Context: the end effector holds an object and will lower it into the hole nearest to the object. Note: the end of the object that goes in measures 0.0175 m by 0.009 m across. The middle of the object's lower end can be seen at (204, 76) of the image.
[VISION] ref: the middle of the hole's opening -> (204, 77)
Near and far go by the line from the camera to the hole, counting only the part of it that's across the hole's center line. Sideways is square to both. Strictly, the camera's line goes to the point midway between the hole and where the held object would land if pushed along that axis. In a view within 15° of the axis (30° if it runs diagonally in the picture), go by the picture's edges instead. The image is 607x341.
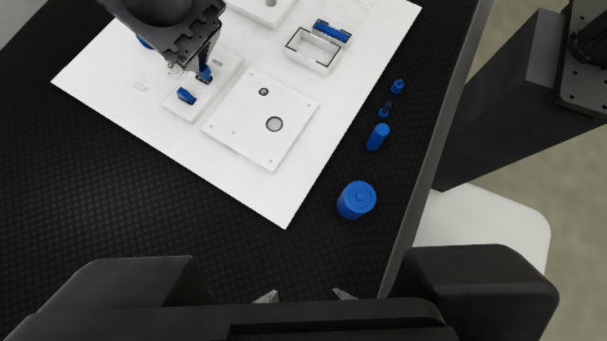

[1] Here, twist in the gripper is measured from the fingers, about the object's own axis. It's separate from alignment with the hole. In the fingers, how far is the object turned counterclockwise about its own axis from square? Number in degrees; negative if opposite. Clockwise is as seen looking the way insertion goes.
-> 2
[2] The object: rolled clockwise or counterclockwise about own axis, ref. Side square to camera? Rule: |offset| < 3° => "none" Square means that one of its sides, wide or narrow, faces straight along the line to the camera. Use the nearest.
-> counterclockwise
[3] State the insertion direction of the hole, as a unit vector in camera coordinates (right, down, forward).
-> [0.01, 0.29, 0.96]
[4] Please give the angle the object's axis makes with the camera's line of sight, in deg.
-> 35°
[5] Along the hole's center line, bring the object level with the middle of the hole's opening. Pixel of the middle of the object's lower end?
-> (205, 78)
